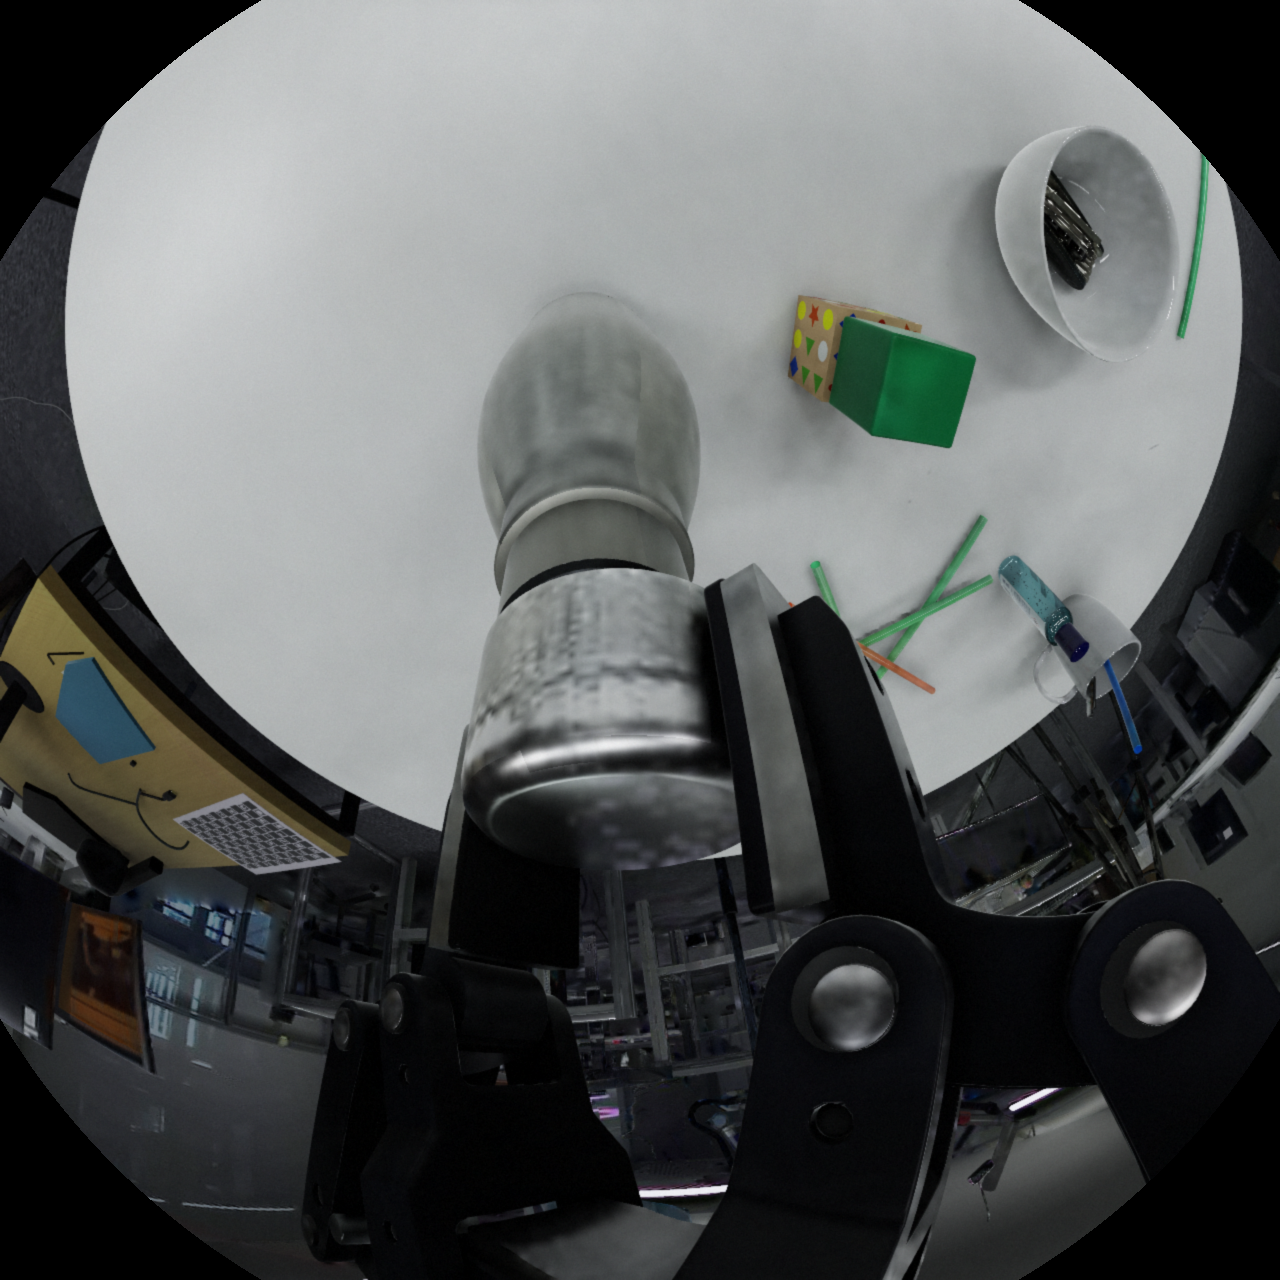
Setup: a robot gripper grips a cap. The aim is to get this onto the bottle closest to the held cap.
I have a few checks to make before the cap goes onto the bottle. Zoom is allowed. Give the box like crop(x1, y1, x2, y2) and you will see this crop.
crop(380, 510, 840, 970)
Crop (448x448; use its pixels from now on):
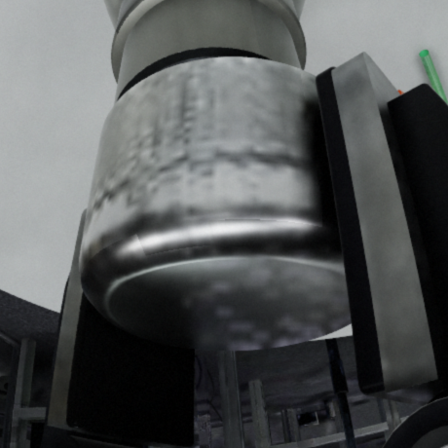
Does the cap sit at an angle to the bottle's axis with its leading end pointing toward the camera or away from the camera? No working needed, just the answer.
Toward
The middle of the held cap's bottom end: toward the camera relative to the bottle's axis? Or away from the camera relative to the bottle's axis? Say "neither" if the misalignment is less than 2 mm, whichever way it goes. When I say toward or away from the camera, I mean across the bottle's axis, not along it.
neither
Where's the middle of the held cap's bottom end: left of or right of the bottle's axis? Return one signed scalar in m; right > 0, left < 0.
+0.0025
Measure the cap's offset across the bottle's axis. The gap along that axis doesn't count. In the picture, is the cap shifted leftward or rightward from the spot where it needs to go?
It's shifted rightward.
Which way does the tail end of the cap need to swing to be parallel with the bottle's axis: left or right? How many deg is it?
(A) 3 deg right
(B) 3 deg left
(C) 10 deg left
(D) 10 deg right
A
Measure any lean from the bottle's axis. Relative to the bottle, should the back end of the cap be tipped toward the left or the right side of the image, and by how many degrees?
Toward the right side, 3 degrees
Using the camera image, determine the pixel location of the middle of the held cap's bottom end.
(231, 149)
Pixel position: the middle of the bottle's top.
(213, 133)
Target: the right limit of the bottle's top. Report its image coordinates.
(315, 124)
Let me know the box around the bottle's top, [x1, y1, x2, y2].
[110, 46, 314, 198]
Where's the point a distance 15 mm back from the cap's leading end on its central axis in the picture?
(233, 236)
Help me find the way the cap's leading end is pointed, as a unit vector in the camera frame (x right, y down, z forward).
[-0.04, -0.74, 0.67]
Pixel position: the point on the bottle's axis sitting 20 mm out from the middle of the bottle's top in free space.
(220, 238)
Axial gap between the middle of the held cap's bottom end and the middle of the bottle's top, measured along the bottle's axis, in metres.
0.0037 m
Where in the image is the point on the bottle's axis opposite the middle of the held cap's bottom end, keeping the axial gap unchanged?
(214, 149)
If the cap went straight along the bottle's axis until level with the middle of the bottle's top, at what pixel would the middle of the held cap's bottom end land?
(229, 133)
